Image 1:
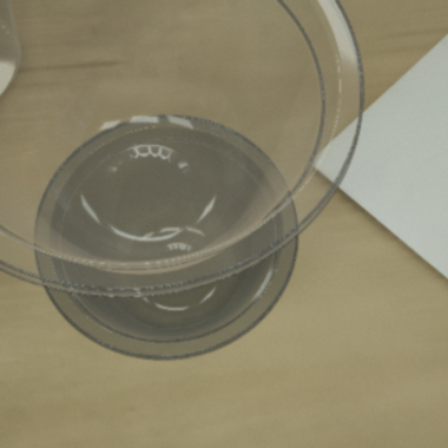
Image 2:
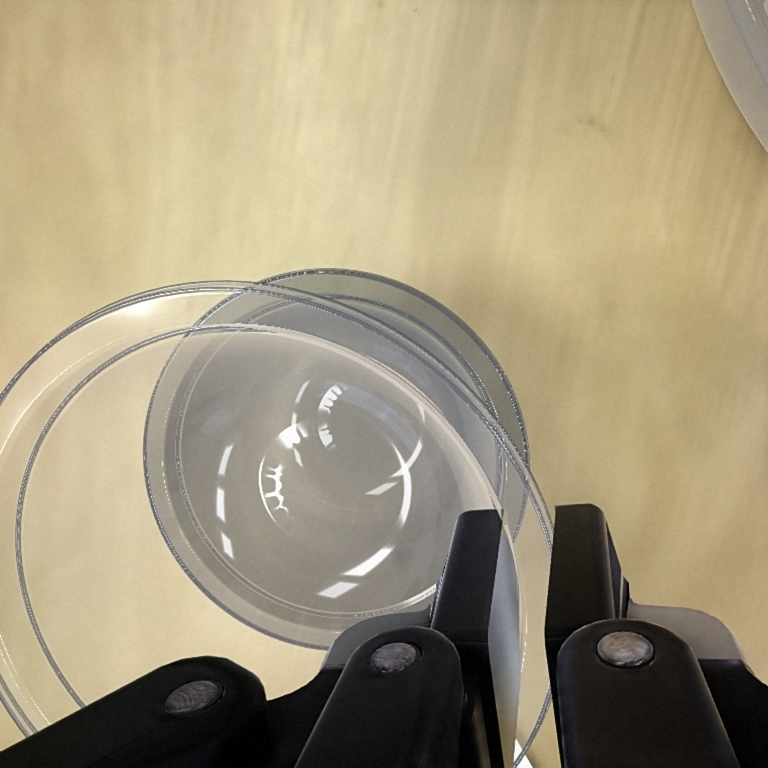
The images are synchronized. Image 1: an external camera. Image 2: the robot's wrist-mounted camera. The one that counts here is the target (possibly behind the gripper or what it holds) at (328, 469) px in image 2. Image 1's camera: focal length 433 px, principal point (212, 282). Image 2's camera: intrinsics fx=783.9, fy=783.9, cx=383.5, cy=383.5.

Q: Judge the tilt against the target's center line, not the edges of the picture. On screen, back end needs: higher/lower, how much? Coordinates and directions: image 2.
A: Higher, 2.9°
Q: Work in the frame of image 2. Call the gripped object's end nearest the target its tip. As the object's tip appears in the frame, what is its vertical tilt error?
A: Tip tilted up
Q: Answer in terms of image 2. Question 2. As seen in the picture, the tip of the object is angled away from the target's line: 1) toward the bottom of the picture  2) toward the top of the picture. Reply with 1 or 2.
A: 2
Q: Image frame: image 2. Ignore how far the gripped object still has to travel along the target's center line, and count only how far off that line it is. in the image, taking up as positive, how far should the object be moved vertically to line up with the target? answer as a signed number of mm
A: -2.5 mm
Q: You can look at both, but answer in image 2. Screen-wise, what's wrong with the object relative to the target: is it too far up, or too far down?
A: It's too far up on the screen.
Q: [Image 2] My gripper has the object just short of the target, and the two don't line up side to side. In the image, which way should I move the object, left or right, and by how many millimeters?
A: Left, 4.4 mm
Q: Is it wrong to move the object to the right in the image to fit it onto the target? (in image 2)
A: Yes
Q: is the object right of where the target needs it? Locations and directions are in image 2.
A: yes
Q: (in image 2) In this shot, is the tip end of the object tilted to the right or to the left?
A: It's tilted to the right.
